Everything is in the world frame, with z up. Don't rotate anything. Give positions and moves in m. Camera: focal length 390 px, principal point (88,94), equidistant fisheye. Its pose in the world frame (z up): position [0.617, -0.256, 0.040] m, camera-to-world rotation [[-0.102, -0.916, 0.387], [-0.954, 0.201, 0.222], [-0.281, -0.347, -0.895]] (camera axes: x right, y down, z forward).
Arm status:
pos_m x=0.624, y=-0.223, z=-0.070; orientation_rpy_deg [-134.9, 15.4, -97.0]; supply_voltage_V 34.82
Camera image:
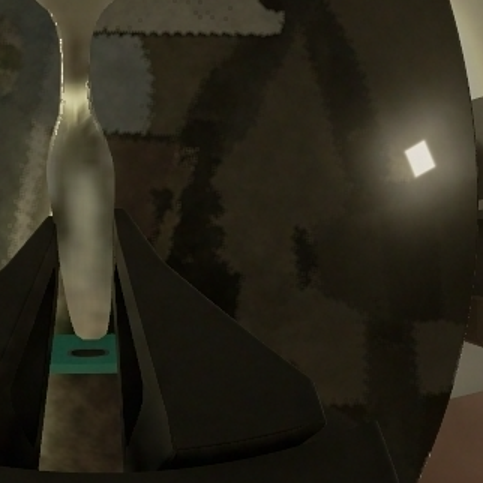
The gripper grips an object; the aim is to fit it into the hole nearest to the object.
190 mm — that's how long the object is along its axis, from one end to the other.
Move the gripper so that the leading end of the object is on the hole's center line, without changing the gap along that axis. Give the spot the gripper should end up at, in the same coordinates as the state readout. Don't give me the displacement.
x=0.624, y=-0.218, z=-0.069
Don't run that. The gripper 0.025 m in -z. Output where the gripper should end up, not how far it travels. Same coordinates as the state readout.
x=0.624, y=-0.223, z=-0.095
